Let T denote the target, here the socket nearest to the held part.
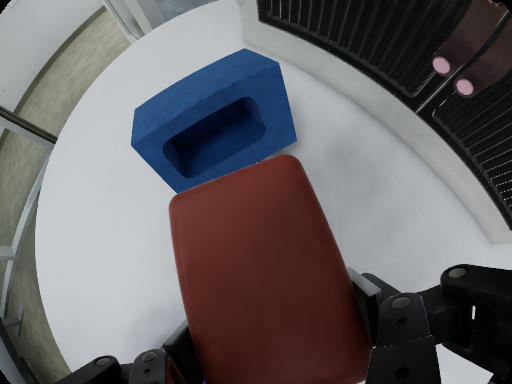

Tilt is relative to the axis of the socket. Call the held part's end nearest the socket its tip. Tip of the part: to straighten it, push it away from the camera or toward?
Away

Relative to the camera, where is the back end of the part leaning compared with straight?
Away from the camera

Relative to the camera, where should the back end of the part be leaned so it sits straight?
Toward the camera

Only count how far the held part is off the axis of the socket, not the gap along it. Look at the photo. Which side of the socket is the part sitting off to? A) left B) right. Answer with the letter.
A

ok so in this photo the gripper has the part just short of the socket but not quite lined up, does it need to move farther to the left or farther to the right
farther to the right

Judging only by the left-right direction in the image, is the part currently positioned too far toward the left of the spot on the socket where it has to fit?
Yes

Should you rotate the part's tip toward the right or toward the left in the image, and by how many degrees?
Toward the left, 11°

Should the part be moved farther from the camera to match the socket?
Yes
